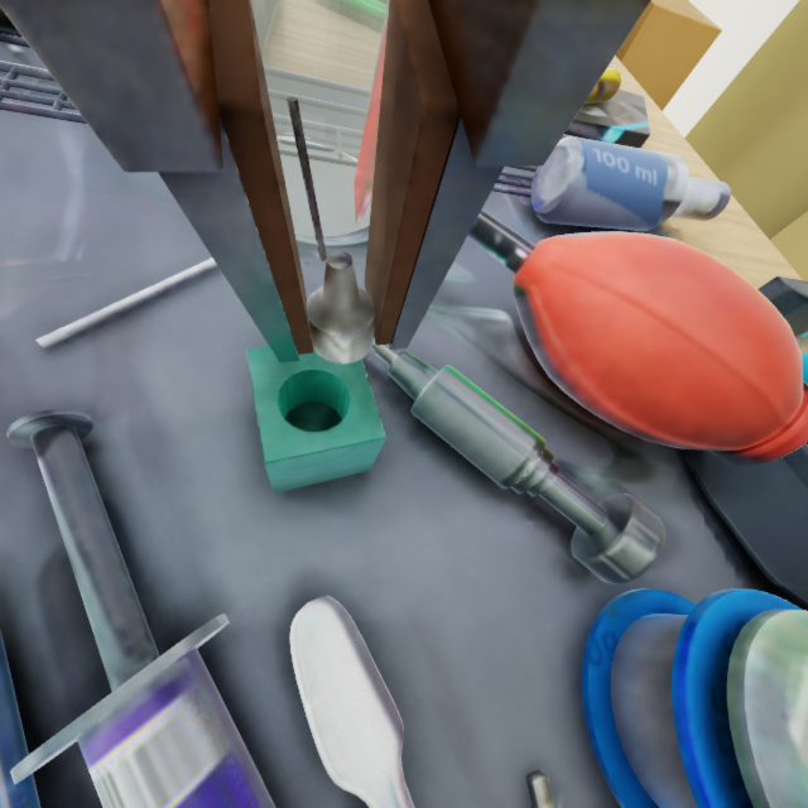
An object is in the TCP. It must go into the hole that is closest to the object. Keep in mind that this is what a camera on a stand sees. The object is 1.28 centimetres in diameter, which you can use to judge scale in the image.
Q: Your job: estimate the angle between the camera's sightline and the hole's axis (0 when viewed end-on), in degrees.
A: 27 degrees

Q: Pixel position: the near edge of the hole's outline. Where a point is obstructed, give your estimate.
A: (311, 432)

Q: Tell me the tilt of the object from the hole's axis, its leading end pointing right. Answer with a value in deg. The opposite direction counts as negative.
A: +6

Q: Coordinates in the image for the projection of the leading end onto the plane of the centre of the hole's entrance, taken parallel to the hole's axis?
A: (337, 374)

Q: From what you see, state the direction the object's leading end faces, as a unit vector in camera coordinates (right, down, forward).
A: [-0.13, 0.47, 0.87]

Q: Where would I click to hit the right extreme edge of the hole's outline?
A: (350, 402)

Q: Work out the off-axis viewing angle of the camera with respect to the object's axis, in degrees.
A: 38 degrees

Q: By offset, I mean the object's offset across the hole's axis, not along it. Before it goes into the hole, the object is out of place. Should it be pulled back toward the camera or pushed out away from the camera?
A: Pulled back

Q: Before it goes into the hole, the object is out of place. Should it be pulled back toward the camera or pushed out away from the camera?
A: Pulled back

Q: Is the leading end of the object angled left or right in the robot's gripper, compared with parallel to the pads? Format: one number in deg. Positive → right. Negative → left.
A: -1

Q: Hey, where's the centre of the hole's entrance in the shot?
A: (314, 399)

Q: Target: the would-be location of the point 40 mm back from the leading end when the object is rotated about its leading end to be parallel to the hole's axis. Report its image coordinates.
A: (372, 117)

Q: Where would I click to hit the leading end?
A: (342, 338)
